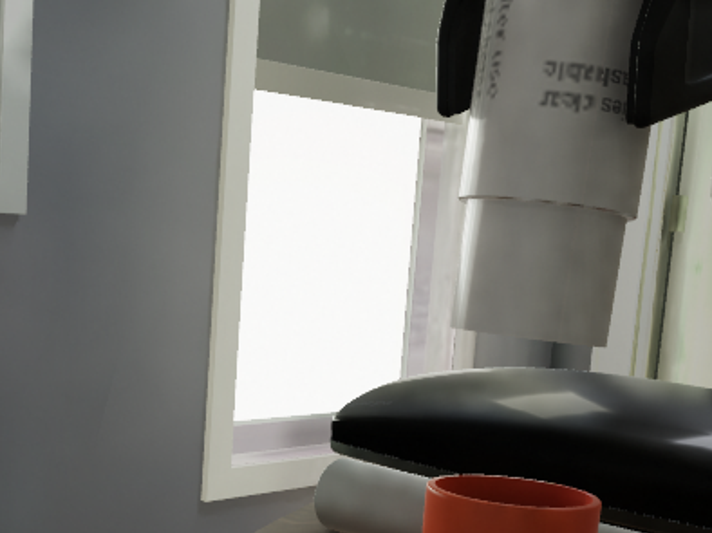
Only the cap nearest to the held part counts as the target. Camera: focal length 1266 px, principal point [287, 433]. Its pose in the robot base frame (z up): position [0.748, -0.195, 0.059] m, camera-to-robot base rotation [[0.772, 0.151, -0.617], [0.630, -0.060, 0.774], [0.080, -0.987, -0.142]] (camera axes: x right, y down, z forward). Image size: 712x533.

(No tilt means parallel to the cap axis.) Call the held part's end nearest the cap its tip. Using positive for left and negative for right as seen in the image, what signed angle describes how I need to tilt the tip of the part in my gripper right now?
-2°
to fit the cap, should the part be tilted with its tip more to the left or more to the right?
right
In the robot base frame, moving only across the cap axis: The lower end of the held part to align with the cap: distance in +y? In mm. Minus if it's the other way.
0.0
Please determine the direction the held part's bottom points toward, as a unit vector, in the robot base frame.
[-0.02, -0.05, -1.00]
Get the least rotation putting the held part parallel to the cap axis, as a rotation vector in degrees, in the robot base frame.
[3, -1, 0]
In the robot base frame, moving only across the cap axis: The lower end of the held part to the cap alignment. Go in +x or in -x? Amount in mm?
+x, 0.4 mm
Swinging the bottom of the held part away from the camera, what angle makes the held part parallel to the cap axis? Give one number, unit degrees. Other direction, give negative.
2
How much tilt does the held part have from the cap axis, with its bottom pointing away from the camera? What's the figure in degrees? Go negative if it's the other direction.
-2
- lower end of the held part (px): [527, 337]
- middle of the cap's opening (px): [513, 490]
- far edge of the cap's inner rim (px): [514, 478]
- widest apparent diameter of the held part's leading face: 158 px
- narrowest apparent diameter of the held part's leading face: 3 px
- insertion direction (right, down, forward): [-0.08, 0.99, 0.14]
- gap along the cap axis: 23.6 mm
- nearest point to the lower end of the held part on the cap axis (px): [529, 337]
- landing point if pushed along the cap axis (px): [510, 490]
